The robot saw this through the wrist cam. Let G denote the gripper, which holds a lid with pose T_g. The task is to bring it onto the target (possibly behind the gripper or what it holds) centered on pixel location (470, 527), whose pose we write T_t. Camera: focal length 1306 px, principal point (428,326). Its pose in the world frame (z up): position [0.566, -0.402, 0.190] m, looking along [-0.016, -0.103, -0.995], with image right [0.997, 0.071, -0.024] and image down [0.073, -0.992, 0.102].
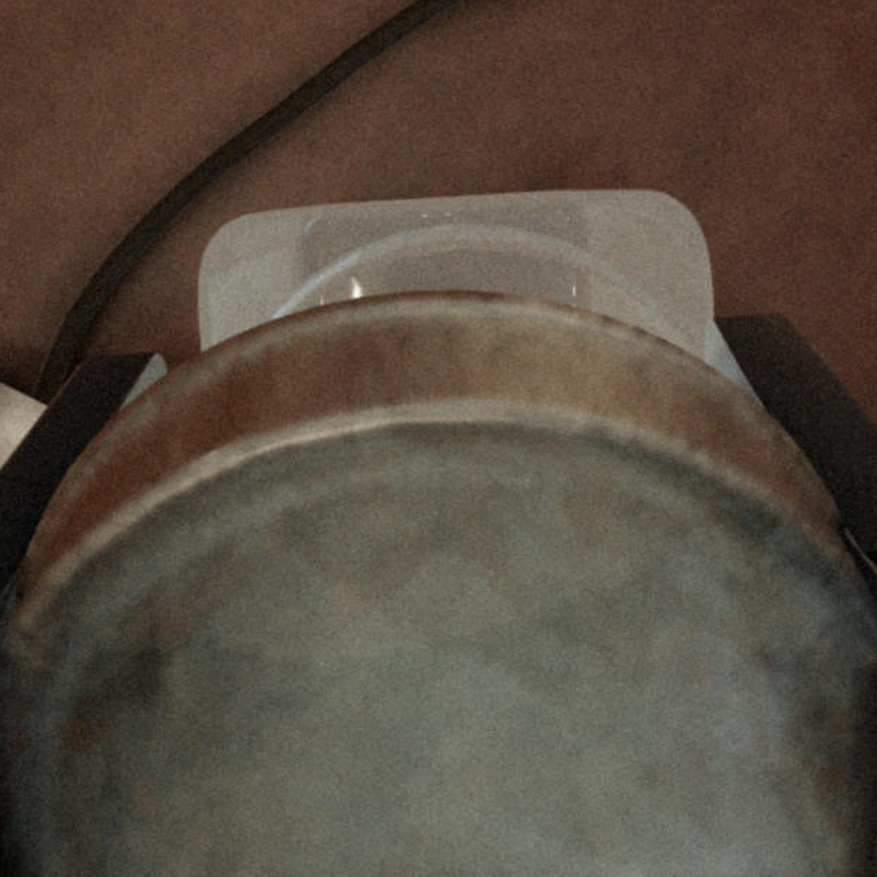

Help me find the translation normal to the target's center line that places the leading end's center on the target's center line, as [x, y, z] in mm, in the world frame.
[1.5, 4.1, 0.0]

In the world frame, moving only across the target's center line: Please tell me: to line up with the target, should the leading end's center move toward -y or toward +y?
+y

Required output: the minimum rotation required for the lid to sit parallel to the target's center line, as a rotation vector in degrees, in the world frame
[-20, -3, 0]

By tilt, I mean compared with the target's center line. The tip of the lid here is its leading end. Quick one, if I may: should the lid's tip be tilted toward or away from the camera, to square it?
Away

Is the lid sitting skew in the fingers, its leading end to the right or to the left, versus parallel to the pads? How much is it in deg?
left, 1°

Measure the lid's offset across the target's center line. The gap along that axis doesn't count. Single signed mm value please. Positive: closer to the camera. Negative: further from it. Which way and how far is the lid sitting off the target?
-4

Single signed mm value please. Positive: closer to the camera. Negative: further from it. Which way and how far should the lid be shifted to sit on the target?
4

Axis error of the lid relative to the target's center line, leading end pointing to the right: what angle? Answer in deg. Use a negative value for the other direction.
-2

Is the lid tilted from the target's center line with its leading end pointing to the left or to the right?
left

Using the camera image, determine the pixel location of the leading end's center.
(438,669)

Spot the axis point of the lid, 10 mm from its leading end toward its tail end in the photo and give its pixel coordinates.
(442,811)

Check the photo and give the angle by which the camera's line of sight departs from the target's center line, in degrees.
15°

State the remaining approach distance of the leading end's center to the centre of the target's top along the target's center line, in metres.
Can't tell exactly when looking along the axis: probably 0.007 to 0.018 m. A look from the side would settle it.

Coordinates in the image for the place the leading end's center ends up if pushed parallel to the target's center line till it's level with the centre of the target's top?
(442,587)

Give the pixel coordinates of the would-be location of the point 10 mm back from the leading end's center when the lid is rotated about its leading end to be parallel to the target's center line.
(435,747)

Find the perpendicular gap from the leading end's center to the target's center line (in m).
0.004 m
